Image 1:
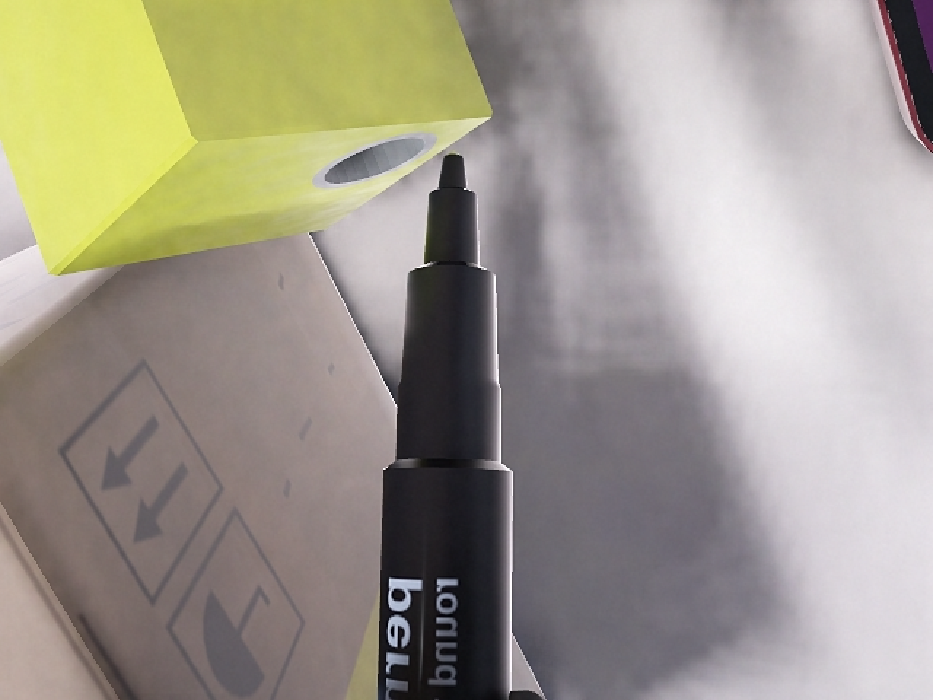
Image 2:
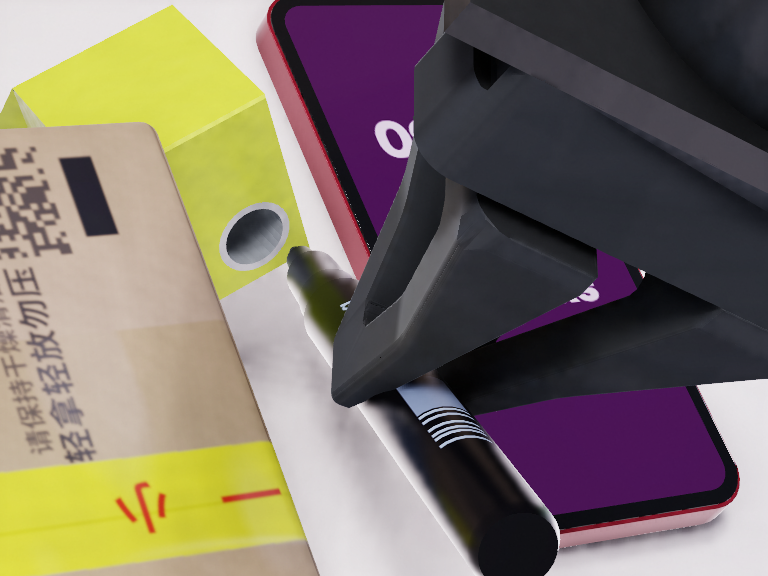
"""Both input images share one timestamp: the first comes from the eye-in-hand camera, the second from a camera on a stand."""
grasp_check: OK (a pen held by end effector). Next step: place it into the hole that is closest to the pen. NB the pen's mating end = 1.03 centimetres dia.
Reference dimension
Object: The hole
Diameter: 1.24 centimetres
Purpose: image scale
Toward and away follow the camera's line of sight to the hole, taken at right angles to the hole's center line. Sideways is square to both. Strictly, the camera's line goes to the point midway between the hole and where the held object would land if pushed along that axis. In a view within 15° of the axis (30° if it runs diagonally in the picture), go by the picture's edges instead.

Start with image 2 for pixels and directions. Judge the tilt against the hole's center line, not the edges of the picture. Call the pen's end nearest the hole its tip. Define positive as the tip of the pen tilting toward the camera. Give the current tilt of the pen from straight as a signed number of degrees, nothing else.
-22
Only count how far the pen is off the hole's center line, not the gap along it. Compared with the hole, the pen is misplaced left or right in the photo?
Right
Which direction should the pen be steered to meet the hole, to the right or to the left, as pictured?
It should be steered to the left.
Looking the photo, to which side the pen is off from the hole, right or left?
Right
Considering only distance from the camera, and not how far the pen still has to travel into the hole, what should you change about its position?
Move it closer to the camera
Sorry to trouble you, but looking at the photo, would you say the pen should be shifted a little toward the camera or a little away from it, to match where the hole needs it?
toward
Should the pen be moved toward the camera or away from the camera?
toward the camera
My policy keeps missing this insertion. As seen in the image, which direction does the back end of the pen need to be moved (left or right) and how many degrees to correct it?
Right, 3 degrees
